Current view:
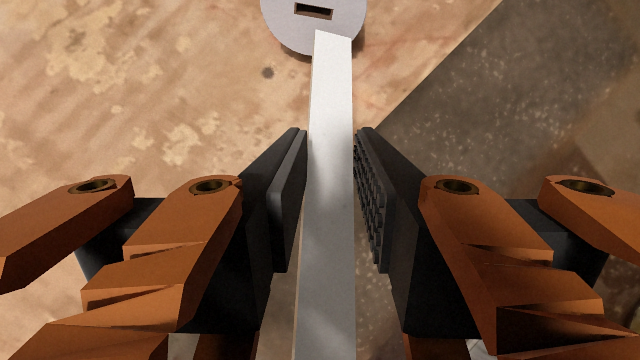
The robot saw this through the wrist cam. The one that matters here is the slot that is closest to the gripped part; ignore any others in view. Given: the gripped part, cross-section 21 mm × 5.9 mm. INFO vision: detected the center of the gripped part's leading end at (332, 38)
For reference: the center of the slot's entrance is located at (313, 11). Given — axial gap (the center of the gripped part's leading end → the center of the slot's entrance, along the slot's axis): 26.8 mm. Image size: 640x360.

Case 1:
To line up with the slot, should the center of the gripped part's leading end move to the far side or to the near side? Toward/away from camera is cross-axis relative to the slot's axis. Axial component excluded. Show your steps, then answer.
Leading end at (332, 38), slot at (313, 11)
Gap along the axis ≈ 26.8 mm
Pushed straight in, it lands at (333, 8)
Its miss has a component of 4.3 px to the near side
Scale that way ≈ 1.62 px/mm
Offset = 4.3 / 1.62 = 2.7 mm
=> far side
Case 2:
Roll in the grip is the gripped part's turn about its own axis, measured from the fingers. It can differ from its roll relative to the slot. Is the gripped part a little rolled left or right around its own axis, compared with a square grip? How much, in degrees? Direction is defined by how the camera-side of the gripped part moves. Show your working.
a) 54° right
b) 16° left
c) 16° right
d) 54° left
Across its leading end, its midline runs from (314, 33) to (349, 42)
Square in the fingers, that would run from (313, 38) to (350, 38)
So it's rolled about 16° right
=> c
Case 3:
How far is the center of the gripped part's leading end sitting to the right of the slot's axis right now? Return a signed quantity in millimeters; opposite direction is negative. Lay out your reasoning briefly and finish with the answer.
Leading end at (332, 38), slot at (313, 11)
Gap along the axis ≈ 26.8 mm
Pushed straight in, it lands at (333, 8)
Its miss has a component of 19.6 px right
Scale that way ≈ 1.61 px/mm
Offset = 19.6 / 1.61 = 12.2 mm
=> 12.2
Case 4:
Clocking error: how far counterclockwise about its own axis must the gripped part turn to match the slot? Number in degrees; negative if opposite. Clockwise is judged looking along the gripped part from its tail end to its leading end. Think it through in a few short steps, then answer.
Across its leading end, its midline runs from (314, 33) to (349, 42)
Matched to the slot, that would run from (314, 35) to (349, 41)
So it's rolled about 5° clockwise
=> 5
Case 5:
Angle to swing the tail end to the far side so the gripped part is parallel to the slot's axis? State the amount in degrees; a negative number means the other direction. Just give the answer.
-1
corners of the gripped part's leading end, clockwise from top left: (315, 29), (351, 38), (347, 46), (313, 38)
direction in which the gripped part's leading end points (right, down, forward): [0.04, -0.92, 0.40]
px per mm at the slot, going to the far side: 1.6
